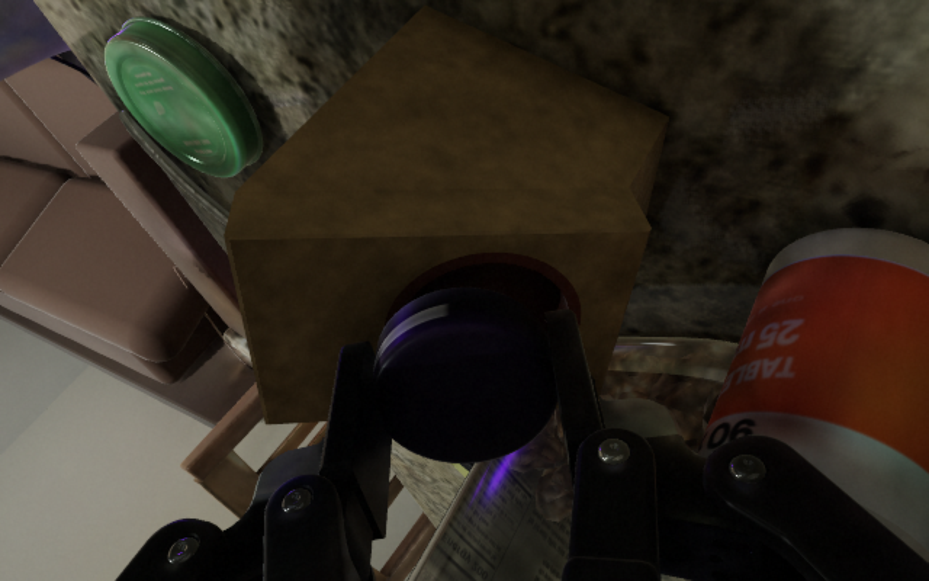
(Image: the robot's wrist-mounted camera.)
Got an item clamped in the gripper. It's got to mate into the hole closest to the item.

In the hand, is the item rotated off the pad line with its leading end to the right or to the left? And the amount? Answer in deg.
0 deg
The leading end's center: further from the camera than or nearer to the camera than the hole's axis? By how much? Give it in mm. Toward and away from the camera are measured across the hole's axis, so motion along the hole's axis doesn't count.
Nearer, 2 mm
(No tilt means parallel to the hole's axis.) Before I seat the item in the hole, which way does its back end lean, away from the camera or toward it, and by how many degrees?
Toward the camera, by 8 degrees.
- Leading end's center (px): (463, 358)
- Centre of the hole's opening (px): (483, 330)
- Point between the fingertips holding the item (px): (463, 356)
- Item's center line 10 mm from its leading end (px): (464, 387)
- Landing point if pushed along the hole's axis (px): (458, 329)
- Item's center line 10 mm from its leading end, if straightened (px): (468, 391)
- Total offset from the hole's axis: 6 mm
